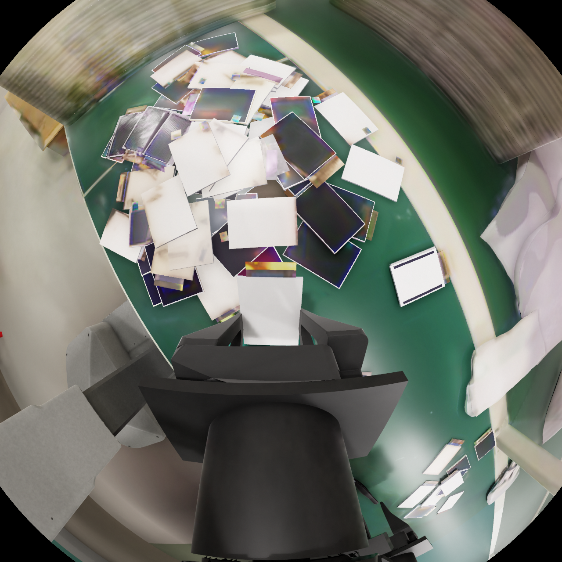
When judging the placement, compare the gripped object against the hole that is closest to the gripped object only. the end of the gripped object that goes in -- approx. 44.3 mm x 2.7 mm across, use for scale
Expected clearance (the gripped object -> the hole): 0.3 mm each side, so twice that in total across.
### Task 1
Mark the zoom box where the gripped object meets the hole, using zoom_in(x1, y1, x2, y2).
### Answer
zoom_in(200, 210, 350, 360)
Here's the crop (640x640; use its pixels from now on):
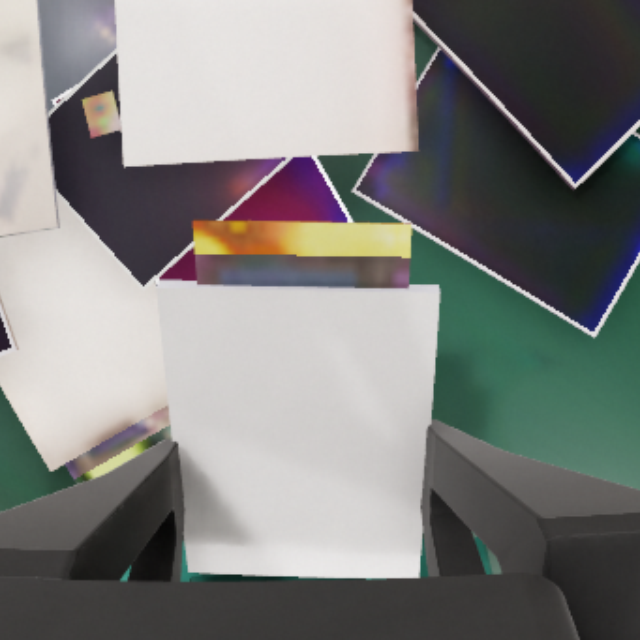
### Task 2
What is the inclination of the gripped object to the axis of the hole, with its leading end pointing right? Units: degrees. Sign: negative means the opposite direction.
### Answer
-0.6
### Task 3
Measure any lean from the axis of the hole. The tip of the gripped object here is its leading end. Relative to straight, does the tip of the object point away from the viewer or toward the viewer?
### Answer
away
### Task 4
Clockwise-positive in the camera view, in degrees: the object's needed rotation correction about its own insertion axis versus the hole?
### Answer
-1.9°
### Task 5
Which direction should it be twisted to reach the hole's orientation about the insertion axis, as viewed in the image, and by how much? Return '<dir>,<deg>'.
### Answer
counterclockwise,1.9
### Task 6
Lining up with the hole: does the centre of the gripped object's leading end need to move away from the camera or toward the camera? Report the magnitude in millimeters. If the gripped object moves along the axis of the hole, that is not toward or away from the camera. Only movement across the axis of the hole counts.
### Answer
Away, 2.7 mm
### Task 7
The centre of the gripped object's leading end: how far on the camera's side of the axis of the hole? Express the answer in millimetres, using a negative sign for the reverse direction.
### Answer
2.7
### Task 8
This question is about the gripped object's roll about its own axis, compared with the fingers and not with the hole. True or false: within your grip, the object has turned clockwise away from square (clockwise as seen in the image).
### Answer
True
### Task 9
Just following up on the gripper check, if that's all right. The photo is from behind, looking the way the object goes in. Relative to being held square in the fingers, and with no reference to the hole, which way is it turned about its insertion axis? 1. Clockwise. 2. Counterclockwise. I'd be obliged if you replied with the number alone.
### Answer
1
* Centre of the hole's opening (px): (304, 581)
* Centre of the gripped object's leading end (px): (303, 572)
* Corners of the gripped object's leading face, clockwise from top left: (192, 563), (415, 570), (415, 579), (191, 572)
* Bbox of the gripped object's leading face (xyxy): [191, 563, 415, 579]
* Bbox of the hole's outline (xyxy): [188, 575, 419, 585]
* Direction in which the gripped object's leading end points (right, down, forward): [-0.02, 0.86, 0.52]
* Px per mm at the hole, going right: 5.1
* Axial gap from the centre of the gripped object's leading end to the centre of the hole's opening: 4.1 mm
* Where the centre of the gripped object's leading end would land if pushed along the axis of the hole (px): (303, 589)
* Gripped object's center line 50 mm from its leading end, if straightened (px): (297, 329)
